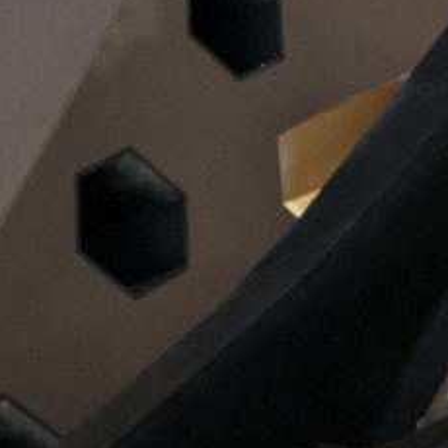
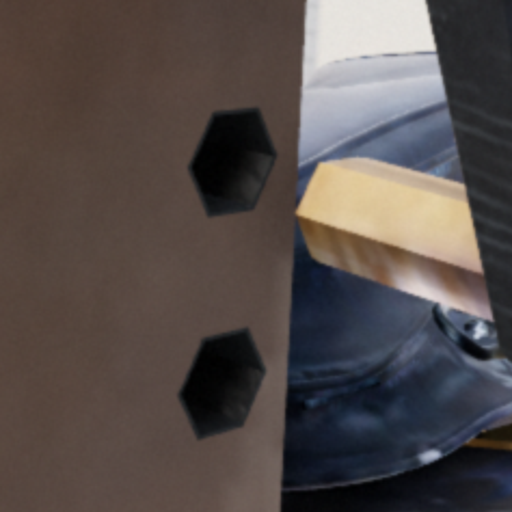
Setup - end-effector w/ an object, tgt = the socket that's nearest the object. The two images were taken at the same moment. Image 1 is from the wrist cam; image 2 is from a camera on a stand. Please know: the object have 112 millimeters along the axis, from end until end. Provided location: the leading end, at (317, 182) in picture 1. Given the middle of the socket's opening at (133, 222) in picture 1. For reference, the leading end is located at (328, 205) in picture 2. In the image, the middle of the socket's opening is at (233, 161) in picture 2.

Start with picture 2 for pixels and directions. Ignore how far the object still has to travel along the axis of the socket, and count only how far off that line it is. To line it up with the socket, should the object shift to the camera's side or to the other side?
the other side
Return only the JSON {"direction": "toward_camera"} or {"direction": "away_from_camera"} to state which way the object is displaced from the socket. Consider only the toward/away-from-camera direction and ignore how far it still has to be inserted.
{"direction": "toward_camera"}
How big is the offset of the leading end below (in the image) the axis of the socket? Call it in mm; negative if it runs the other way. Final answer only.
2.0
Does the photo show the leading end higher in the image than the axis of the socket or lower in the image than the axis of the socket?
Lower
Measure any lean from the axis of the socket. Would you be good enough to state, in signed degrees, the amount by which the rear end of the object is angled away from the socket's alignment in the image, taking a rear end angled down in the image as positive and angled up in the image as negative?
+2°
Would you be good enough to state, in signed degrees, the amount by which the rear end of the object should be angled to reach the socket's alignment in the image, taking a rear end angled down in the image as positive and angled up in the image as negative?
-2°
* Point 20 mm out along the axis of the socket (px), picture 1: (300, 153)
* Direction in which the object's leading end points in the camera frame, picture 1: [-0.77, 0.37, 0.52]
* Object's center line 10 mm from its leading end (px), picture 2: (405, 228)
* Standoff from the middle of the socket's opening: 17.7 mm
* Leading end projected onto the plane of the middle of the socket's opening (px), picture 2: (206, 174)
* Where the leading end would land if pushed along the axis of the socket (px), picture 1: (170, 241)
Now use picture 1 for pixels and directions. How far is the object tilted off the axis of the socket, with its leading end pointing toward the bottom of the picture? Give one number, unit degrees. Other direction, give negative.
1
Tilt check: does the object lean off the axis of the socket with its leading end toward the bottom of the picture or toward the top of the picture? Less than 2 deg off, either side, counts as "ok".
ok
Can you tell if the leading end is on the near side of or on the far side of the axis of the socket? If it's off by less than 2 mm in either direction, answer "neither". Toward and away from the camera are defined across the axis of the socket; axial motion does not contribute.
Far side
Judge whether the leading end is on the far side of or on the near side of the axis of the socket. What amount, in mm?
3.0 mm to the far side
